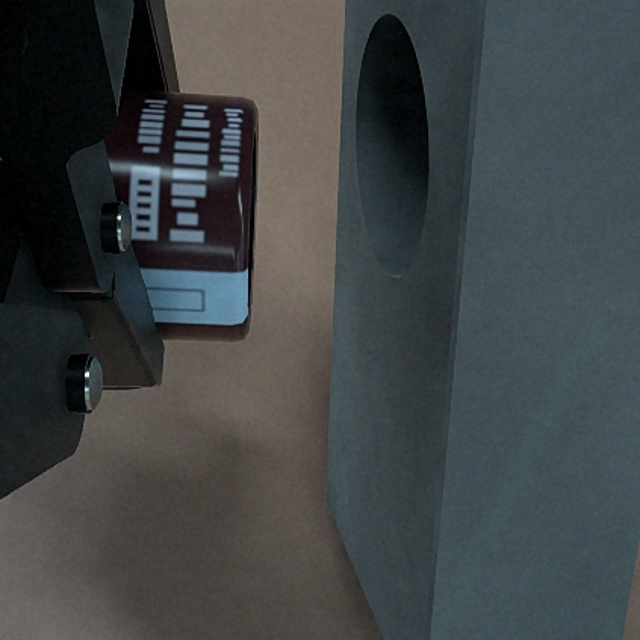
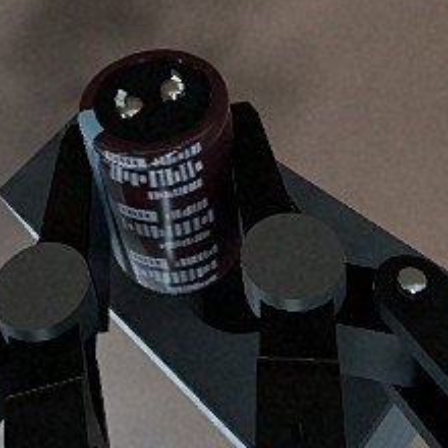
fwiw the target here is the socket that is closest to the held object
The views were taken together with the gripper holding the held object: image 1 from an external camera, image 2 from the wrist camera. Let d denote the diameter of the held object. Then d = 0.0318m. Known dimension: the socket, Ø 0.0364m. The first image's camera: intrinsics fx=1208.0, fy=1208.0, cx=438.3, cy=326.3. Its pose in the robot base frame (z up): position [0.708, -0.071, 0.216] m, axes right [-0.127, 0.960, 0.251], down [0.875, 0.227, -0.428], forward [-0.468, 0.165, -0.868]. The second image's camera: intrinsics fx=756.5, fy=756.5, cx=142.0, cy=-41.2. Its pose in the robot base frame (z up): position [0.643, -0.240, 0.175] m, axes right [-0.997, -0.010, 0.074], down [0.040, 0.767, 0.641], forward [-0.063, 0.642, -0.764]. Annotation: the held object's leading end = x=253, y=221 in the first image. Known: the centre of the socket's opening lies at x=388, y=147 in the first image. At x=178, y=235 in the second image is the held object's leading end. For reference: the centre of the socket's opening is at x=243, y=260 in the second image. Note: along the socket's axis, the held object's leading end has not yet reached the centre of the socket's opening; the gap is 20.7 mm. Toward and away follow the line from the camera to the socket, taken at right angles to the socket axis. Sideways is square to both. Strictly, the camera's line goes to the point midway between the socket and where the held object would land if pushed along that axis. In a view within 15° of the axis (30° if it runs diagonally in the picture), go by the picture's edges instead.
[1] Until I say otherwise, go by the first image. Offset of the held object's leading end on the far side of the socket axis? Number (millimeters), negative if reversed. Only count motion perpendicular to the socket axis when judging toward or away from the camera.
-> -6.9

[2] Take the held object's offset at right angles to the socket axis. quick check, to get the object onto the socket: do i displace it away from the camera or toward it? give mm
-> away from the camera, 6.9 mm

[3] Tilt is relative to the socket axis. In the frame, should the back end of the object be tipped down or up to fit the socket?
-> down

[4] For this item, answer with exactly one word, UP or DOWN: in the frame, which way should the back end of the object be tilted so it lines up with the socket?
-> DOWN

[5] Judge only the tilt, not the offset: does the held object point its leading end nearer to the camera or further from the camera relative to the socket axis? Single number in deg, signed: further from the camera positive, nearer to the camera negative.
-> -12

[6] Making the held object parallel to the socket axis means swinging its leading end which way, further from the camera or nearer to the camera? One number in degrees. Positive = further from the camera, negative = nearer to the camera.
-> 12
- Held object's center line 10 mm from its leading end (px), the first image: x=175, y=217
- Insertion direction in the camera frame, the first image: [0.95, -0.07, 0.31]
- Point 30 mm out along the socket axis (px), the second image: x=213, y=200
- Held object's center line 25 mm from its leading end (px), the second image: x=165, y=165
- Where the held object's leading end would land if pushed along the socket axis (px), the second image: x=201, y=274
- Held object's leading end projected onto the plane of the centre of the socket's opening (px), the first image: x=405, y=214

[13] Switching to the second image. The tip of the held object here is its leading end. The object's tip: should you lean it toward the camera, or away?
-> away

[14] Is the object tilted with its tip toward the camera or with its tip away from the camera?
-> It's tilted 3° with its tip toward the camera.
